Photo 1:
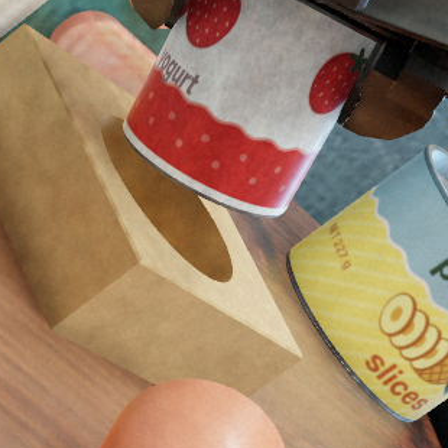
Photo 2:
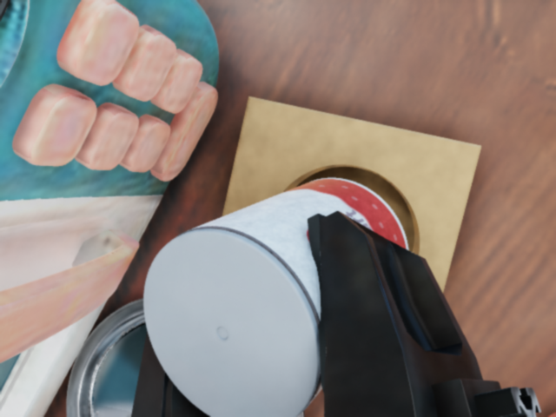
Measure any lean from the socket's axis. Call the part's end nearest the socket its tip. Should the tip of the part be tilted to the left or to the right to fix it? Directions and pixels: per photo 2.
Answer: The tip should be tilted to the left.
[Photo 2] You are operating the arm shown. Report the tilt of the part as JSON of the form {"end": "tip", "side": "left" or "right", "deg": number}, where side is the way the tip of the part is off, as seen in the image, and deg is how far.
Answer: {"end": "tip", "side": "right", "deg": 20}
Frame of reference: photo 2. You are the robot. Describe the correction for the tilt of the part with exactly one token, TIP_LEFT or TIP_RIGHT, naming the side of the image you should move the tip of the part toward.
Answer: TIP_LEFT
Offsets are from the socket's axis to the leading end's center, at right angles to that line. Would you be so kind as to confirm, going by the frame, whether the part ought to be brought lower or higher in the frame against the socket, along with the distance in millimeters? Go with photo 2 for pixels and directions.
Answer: Higher, 1 mm
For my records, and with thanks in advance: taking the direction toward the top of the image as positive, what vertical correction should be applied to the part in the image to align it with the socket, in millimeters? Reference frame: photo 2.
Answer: +1 mm
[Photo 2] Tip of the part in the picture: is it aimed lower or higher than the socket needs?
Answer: higher
